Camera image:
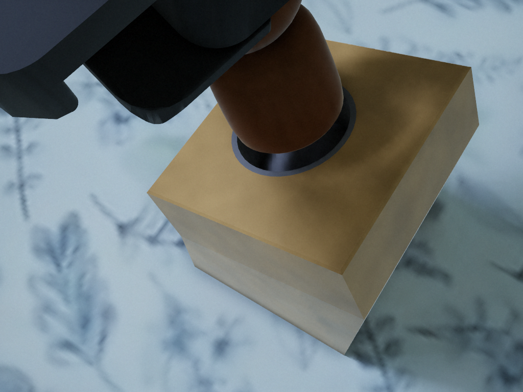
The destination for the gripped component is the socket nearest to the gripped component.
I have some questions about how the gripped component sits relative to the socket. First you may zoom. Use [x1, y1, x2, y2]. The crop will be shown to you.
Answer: [200, 30, 420, 250]
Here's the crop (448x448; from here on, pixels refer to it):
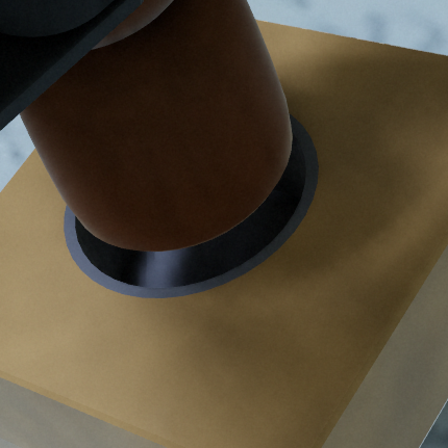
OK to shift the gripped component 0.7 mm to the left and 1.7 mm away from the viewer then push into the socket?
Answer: Yes. It's already straight, so go ahead.
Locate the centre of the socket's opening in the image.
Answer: (187, 192)
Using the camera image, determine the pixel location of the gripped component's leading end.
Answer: (183, 169)
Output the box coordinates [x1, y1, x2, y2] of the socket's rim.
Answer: [75, 104, 305, 287]
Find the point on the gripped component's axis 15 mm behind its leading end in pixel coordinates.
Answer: (146, 90)
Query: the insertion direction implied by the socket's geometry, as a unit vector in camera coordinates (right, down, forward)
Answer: [0.33, 0.58, 0.75]
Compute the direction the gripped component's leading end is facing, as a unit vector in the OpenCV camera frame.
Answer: [0.34, 0.58, 0.74]
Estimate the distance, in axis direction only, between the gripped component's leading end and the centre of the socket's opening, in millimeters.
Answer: 5.7
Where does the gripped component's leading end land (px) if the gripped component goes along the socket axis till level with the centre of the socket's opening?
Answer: (195, 197)
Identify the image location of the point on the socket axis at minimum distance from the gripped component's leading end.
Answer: (175, 164)
